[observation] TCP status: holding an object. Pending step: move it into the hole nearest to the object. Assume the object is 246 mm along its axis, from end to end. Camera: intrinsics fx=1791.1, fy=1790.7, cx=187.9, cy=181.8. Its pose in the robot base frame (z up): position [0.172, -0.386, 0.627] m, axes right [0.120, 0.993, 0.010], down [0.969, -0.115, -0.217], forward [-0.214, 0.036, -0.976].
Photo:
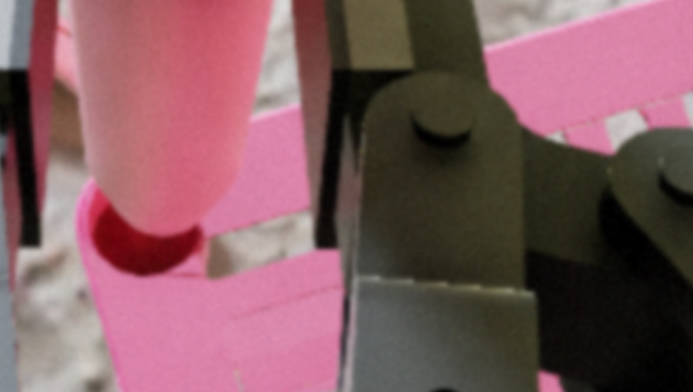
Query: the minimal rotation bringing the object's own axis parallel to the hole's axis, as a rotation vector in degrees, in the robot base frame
[1, 2, 0]
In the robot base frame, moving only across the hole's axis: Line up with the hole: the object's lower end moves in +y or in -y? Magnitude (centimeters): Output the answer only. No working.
0.3 cm -y
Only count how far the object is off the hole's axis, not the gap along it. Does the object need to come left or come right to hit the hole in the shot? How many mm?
Left, 3 mm
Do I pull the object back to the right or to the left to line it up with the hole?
left
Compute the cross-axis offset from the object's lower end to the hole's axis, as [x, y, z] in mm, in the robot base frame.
[-0.6, -3.4, 0.0]
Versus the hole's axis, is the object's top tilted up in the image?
yes
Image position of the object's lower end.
(163, 184)
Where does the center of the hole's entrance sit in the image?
(145, 219)
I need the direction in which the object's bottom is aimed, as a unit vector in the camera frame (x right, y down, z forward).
[-0.02, 0.25, 0.97]
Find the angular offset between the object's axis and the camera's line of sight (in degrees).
14.7
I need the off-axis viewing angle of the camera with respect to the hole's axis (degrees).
11.4
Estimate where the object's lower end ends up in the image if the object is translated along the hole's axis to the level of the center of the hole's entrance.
(163, 220)
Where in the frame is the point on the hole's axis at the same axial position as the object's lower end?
(142, 183)
